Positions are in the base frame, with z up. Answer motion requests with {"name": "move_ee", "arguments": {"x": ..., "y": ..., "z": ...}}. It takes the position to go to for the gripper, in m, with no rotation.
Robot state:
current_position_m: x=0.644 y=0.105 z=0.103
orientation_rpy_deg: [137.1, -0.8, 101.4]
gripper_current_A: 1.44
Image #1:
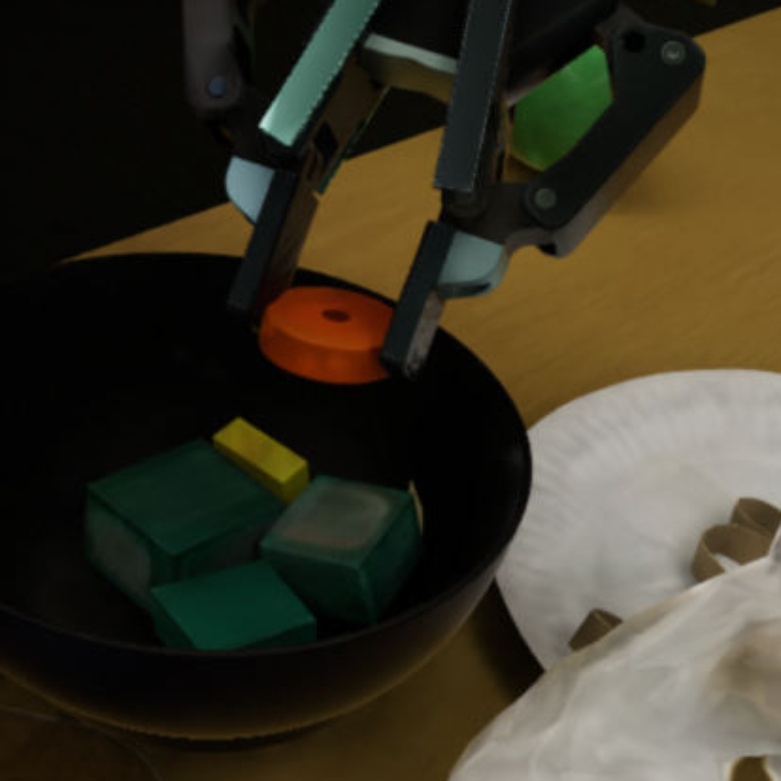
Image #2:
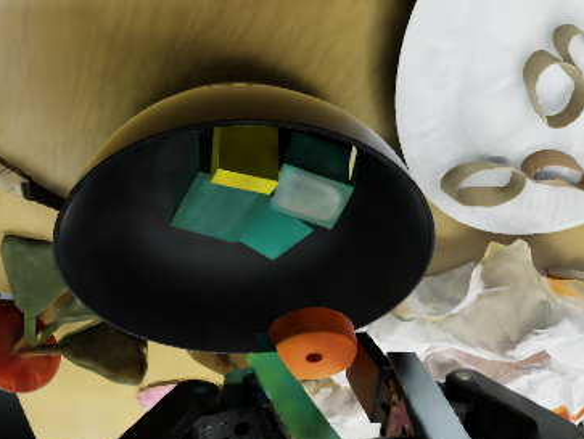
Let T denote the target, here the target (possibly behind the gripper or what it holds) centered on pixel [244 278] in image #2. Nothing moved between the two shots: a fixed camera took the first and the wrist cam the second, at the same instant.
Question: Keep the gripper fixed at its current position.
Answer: {"name": "move_ee", "arguments": {"x": 0.644, "y": 0.105, "z": 0.103}}
